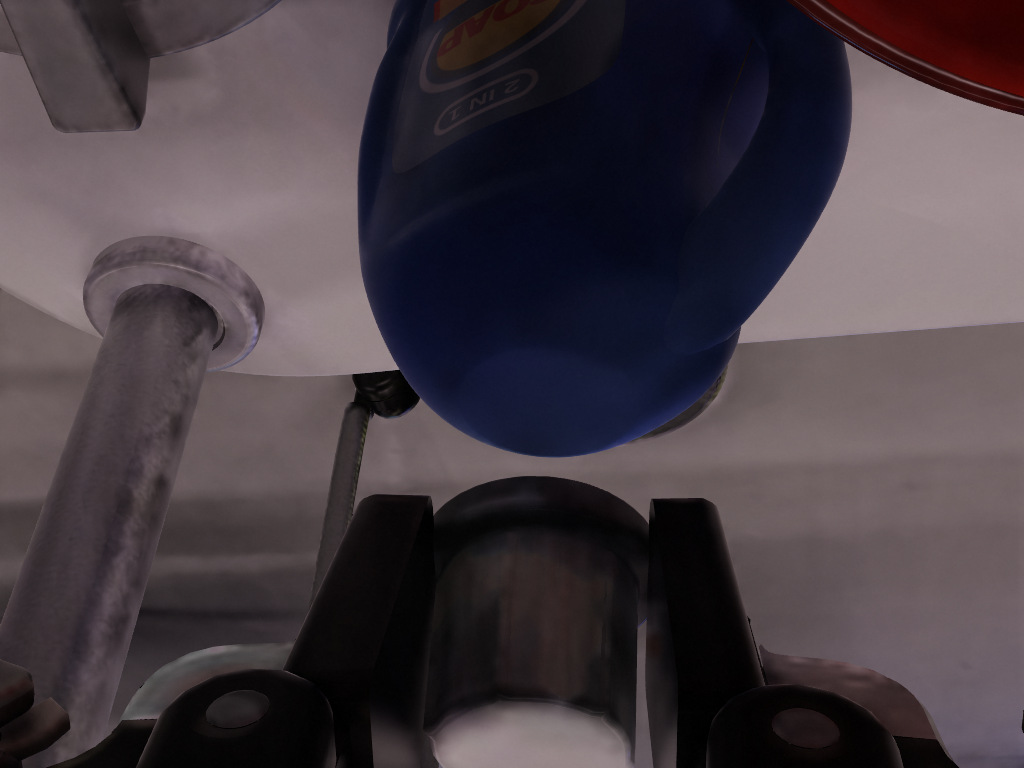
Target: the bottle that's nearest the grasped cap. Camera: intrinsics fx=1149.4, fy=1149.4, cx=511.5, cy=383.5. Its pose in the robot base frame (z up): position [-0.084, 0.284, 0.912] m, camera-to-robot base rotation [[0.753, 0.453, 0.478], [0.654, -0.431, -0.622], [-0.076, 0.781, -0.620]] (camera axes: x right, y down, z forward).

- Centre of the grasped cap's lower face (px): (540, 554)
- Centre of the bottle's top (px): (549, 404)
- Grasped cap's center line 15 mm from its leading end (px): (534, 672)
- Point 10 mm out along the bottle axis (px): (544, 470)
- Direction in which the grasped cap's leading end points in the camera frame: [0.06, -0.68, 0.73]
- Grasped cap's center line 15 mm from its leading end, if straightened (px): (531, 683)
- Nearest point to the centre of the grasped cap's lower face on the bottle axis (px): (537, 578)
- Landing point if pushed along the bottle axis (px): (552, 378)

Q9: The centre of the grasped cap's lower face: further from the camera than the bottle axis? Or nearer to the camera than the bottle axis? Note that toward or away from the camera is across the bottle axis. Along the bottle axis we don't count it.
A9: Nearer

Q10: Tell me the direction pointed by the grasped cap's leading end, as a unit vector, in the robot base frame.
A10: [0.09, -0.13, -0.99]

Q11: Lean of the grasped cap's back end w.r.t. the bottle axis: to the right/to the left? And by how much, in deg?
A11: 1 deg right

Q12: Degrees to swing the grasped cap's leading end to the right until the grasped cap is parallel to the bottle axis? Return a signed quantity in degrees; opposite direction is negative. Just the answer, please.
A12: 1

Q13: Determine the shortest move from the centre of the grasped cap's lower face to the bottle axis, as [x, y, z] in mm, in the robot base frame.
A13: [3.3, -4.2, 0.0]

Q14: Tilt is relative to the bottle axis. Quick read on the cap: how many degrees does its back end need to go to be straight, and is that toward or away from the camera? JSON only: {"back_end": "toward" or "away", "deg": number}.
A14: {"back_end": "away", "deg": 9}

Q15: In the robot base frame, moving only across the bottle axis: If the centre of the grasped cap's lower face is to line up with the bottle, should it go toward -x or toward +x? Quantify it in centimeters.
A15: 0.3 cm +x
